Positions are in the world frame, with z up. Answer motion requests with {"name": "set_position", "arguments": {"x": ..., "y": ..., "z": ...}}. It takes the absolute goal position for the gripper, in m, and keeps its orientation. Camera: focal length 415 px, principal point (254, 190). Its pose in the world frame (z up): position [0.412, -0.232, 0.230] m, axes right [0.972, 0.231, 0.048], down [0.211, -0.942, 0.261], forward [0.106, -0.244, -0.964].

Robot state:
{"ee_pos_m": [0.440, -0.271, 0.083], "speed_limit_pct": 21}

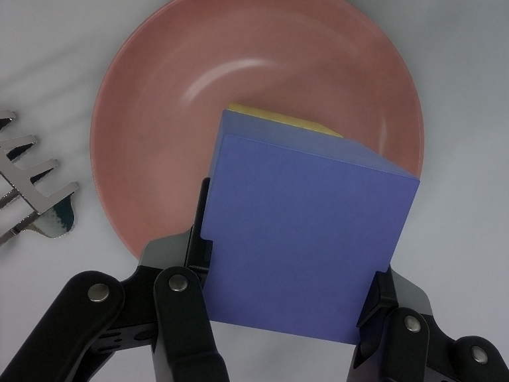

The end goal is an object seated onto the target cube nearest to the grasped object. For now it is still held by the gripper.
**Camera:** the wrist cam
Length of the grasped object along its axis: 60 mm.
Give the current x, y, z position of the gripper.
[0.440, -0.271, 0.083]
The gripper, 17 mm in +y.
{"name": "set_position", "arguments": {"x": 0.440, "y": -0.254, "z": 0.083}}
